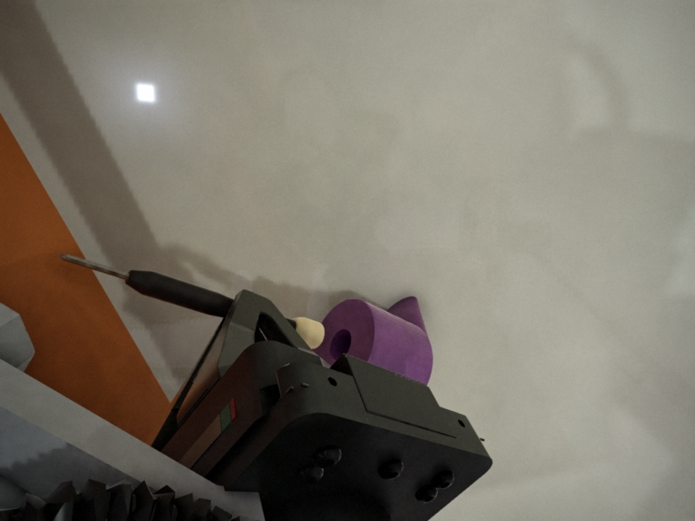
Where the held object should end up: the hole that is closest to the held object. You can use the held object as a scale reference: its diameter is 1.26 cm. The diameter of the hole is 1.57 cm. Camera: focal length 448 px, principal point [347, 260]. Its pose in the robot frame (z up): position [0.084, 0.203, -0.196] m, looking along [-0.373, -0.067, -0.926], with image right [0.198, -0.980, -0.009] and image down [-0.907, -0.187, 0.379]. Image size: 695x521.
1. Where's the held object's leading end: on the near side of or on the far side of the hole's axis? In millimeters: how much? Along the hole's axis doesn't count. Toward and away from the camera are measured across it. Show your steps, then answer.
Leading end at [317, 336], hole at [340, 344]
Gap along the axis ≈ 14.6 mm
Pushed straight in, it lands at [340, 345]
Its miss has a component of 0.2 px to the near side
Scale that way ≈ 1.21 px/mm
Offset = 0.2 / 1.21 = 0.2 mm
Final answer: 0.2 mm to the near side
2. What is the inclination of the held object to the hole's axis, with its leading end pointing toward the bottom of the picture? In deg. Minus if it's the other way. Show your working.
Leading end at [317, 336]
50 mm back along its center line: [225, 307]
If it were straight, that would be at [223, 300]
The difference has a component of 6.1 px toward the bottom of the picture
At about 2.48 px/mm, that's 6.1 / 2.48 = 2.5 mm
Its tail end leans asin(2.5 / 50) = 3° that way, so its leading end points toward the top of the picture
Final answer: -3
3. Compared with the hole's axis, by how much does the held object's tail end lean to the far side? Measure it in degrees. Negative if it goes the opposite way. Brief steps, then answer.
Leading end at [317, 336]
50 mm back along its center line: [225, 307]
If it were straight, that would be at [223, 300]
The difference has a component of 4.1 px to the near side
At about 0.91 px/mm, that's 4.1 / 0.91 = 4.5 mm
Its tail end leans asin(4.5 / 50) = 5° that way, so its leading end points to the far side
Final answer: -5
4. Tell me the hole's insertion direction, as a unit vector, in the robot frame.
[-0.41, -0.84, -0.36]
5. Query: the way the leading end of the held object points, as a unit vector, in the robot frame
[-0.40, -0.80, -0.46]
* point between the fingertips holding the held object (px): [244, 308]
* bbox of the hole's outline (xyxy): [330, 329, 351, 360]
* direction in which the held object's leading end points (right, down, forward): [0.70, 0.34, 0.62]
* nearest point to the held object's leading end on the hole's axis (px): [317, 335]
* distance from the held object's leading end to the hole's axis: 0.3 mm
